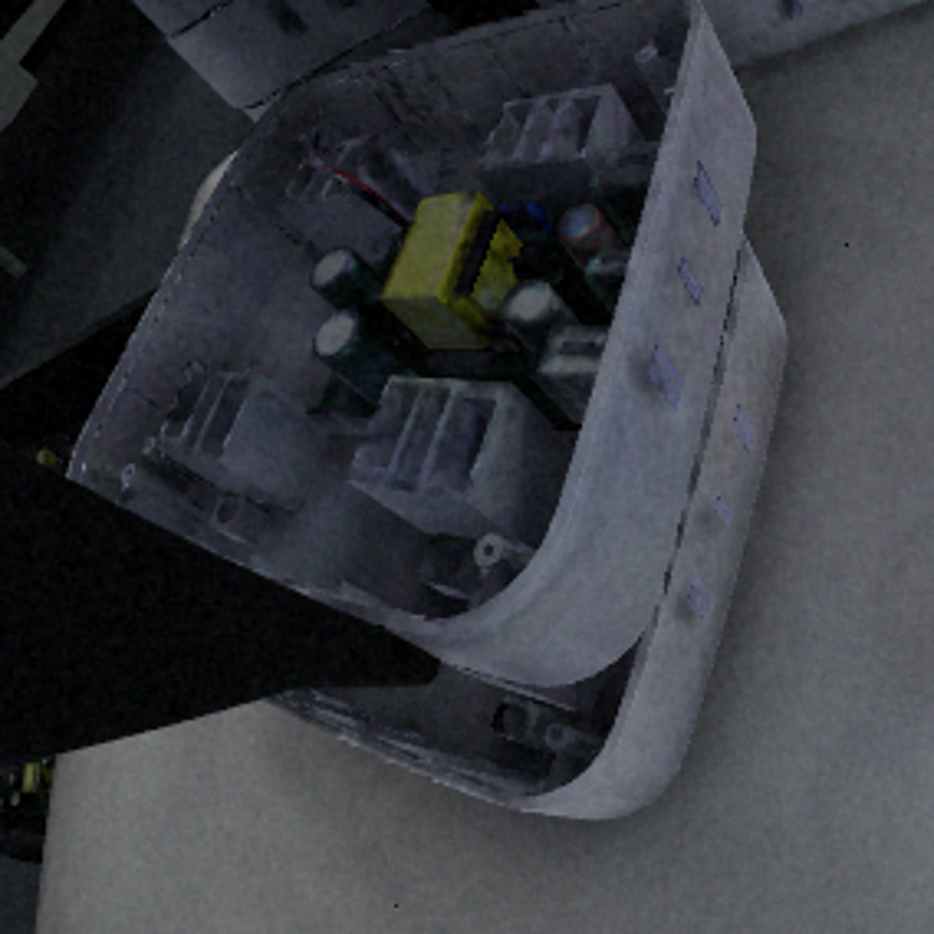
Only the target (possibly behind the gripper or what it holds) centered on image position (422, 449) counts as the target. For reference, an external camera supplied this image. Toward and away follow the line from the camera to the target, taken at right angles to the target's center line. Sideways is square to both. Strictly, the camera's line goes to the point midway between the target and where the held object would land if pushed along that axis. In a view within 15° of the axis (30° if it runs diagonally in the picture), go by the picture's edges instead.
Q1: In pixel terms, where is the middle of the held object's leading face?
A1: (437, 344)
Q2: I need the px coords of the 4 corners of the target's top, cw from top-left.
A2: (340, 235), (765, 195), (587, 842), (146, 639)
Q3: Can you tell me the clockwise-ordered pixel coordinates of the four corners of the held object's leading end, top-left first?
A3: (346, 164), (767, 86), (630, 710), (153, 563)
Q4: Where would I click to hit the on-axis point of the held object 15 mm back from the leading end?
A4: (380, 289)
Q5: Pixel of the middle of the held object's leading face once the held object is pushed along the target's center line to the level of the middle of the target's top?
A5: (468, 373)
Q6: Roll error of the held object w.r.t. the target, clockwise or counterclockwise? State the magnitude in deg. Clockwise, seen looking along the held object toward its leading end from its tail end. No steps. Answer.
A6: 1.3 degrees counterclockwise
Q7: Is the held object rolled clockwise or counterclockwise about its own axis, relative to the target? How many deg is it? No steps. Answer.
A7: 1.3 degrees counterclockwise
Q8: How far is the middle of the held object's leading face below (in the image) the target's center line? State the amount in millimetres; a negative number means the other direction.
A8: -14.1
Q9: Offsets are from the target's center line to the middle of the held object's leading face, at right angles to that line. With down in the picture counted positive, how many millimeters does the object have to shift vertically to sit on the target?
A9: 14.1 mm
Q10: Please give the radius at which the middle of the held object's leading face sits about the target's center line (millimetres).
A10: 14.5
